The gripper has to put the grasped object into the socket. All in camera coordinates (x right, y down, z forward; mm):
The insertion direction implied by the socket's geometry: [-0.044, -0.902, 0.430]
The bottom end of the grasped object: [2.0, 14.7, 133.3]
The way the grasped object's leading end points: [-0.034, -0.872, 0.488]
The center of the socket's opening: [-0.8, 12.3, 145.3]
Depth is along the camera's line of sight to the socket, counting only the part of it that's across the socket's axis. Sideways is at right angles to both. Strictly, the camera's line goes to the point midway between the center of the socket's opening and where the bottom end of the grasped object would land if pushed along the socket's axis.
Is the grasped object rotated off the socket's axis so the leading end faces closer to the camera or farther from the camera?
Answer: farther

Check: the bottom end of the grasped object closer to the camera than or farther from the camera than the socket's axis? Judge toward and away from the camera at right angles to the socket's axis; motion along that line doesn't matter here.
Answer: closer

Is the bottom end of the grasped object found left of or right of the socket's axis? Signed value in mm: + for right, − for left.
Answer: 3

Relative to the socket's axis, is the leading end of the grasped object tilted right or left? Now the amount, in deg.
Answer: 0°
